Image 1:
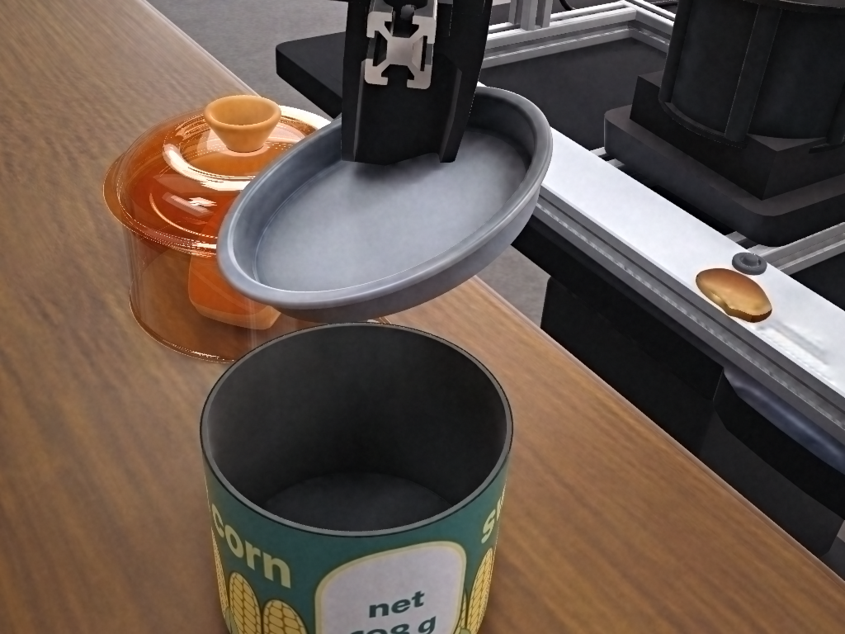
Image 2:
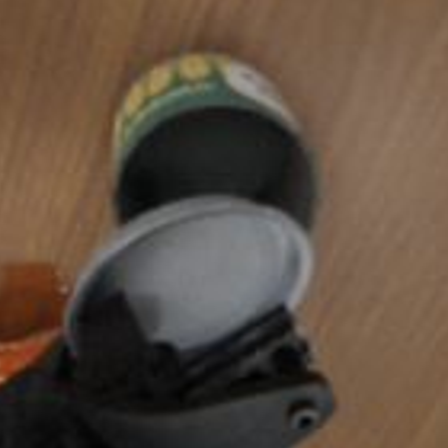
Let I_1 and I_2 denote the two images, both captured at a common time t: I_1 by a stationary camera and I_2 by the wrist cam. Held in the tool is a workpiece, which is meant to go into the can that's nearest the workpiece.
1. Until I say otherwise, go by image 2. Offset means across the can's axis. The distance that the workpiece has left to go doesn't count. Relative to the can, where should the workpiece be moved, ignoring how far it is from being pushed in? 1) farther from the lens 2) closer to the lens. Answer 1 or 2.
2
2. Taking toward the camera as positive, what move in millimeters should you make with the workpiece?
0.7 mm
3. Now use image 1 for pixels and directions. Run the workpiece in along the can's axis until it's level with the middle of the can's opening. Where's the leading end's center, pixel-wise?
(386, 378)
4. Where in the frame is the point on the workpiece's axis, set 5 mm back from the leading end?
(384, 197)
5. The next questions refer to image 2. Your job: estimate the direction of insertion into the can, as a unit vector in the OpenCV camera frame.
[0.00, -0.62, 0.78]
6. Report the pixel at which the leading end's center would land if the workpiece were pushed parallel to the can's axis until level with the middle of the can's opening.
(174, 209)
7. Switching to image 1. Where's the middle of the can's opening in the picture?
(358, 416)
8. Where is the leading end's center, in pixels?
(393, 218)
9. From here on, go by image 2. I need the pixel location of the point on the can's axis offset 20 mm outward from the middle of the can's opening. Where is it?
(224, 230)
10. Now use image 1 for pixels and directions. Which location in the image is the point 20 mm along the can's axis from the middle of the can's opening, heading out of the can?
(360, 340)
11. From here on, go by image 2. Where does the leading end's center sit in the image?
(183, 280)
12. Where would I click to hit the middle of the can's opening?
(217, 199)
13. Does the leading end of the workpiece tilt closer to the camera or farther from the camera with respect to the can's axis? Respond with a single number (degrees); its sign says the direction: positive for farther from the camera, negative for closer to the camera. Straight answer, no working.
-19
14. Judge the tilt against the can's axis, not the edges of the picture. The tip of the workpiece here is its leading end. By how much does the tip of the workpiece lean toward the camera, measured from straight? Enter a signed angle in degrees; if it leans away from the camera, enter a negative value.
19°
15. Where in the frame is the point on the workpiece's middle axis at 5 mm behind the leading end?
(189, 295)
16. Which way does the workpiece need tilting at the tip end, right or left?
Right
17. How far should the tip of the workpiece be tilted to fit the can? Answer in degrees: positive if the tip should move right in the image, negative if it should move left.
+13°
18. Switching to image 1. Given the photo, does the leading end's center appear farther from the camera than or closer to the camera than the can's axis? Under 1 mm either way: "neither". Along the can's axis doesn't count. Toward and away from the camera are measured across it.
Farther
